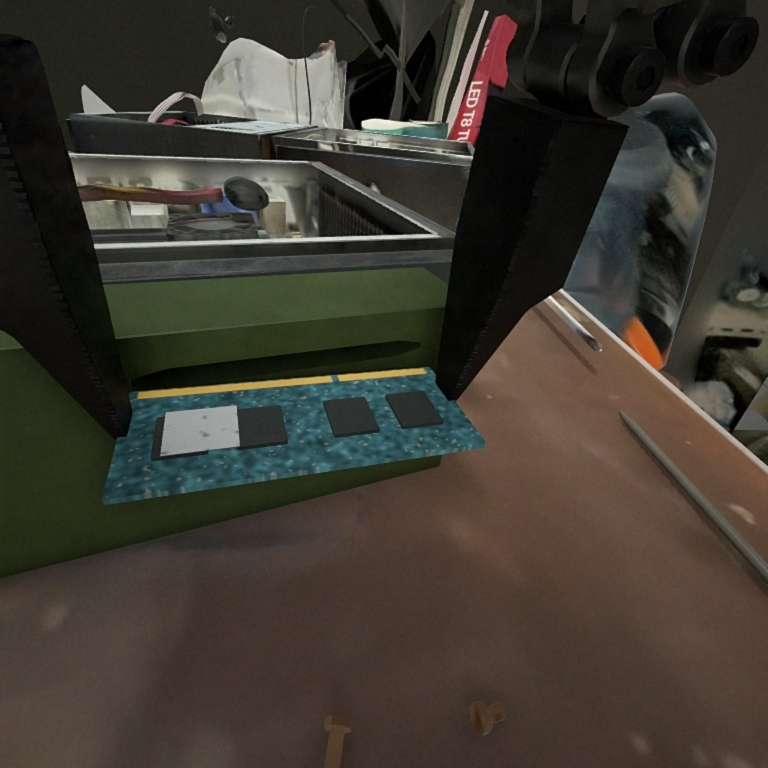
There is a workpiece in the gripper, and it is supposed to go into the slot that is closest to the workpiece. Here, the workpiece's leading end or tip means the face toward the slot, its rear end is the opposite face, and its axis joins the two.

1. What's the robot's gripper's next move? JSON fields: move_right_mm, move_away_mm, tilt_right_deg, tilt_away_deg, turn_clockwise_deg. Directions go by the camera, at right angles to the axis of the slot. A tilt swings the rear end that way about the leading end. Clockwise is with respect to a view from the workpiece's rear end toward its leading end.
{"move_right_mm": 1.8, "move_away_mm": -0.9, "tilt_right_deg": 6, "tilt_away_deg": 2, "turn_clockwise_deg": 0}
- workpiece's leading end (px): (294, 380)
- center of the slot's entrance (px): (293, 361)
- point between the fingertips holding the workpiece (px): (301, 419)
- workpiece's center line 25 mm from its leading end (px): (314, 451)
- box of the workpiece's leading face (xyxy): [128, 366, 429, 396]
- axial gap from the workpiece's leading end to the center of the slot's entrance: 0.6 cm
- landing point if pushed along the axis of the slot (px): (288, 367)
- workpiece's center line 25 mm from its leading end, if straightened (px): (328, 448)
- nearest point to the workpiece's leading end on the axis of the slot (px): (299, 373)
